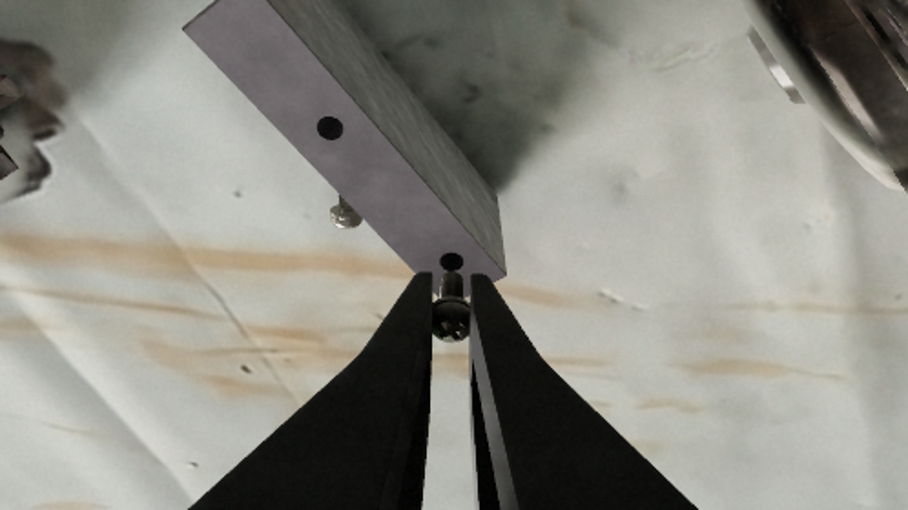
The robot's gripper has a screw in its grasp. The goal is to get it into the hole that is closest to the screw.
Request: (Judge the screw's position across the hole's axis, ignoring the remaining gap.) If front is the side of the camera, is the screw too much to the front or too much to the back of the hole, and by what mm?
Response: Too much to the front, 1.8 mm.

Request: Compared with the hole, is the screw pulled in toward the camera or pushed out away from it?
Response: Pulled in

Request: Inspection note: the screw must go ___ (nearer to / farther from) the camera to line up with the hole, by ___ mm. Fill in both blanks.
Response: Farther from, 1.8 mm
